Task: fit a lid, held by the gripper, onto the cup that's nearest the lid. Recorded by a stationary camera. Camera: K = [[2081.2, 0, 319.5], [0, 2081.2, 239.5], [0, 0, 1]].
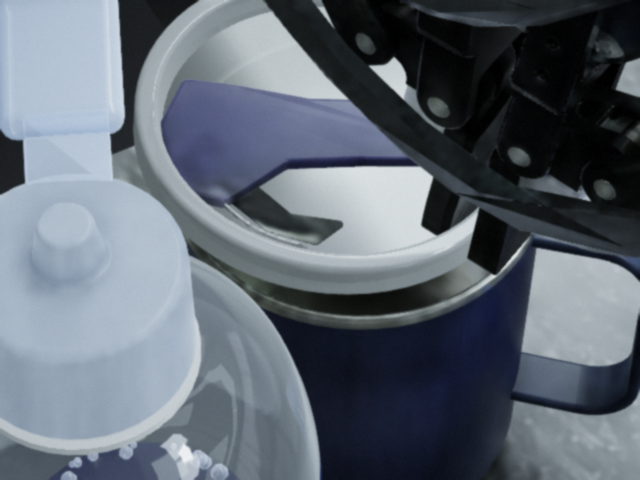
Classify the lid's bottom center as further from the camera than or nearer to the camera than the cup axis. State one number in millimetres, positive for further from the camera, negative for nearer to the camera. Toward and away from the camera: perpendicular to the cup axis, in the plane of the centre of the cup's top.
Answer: -0.6
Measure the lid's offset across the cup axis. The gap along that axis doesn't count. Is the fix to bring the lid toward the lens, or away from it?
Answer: Away from the lens, 0.6 mm.
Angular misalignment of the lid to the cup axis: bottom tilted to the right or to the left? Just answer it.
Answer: left
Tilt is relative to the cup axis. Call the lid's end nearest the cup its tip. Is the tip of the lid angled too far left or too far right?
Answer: Too far left
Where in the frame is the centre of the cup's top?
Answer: (357, 168)
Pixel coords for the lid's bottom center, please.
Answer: (331, 135)
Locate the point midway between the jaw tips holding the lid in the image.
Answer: (482, 222)
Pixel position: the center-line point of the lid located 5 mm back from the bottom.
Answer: (334, 120)
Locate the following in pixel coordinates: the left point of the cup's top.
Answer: (168, 162)
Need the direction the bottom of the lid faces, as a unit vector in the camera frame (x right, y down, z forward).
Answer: [-0.10, 0.61, 0.79]
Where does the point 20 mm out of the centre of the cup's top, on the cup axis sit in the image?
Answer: (360, 111)
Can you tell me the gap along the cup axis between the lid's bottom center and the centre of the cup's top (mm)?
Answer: 12.4 mm
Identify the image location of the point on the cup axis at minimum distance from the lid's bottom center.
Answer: (359, 133)
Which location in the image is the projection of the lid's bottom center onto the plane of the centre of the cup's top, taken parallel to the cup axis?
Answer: (330, 169)
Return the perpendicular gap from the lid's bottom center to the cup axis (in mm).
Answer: 6.3 mm
